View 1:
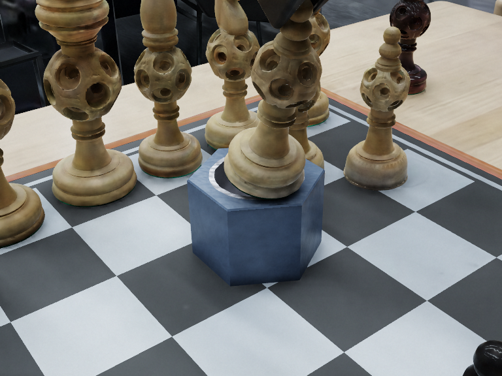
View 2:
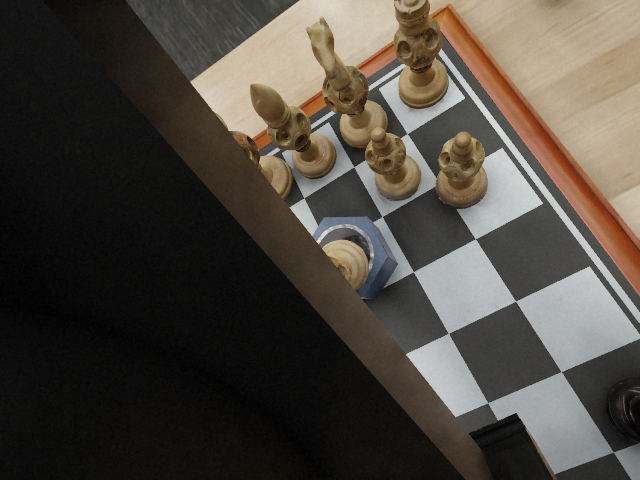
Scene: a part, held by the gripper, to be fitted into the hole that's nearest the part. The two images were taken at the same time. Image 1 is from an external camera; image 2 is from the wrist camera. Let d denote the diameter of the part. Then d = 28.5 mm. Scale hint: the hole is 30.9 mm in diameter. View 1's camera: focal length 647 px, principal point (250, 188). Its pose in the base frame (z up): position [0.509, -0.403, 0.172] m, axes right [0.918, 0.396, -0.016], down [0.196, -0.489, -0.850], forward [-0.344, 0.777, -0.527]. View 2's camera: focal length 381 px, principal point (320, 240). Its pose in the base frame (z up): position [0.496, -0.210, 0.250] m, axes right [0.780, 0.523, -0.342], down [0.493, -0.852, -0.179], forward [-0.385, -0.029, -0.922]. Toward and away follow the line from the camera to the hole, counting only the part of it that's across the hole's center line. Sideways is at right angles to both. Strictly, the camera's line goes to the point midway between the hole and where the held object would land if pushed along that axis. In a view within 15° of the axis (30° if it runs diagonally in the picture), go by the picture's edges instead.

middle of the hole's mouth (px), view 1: (256, 174)
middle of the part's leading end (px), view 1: (263, 170)
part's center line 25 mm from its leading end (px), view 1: (275, 115)
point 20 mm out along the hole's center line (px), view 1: (255, 124)
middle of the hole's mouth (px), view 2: (342, 255)
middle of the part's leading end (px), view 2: (342, 266)
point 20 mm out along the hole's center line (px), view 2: (331, 249)
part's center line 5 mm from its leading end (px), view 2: (340, 268)
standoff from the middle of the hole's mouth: 5 mm
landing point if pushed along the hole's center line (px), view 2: (345, 267)
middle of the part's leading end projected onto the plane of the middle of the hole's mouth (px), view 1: (263, 183)

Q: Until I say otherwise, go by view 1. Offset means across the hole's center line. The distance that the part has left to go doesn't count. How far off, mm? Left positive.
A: -3 mm

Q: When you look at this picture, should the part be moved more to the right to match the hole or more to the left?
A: left

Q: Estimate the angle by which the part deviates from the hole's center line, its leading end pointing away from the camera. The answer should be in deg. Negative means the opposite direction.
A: +13

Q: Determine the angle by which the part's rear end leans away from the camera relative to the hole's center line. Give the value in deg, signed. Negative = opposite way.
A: -13

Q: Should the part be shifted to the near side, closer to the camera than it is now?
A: No

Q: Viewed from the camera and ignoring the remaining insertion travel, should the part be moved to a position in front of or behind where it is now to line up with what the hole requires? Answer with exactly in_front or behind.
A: behind

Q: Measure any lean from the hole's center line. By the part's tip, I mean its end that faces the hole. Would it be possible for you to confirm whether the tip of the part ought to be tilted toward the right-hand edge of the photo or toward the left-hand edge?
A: It ought to be tilted toward the right-hand edge.

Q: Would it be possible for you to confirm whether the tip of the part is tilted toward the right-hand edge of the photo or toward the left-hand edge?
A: It is tilted toward the left-hand edge.
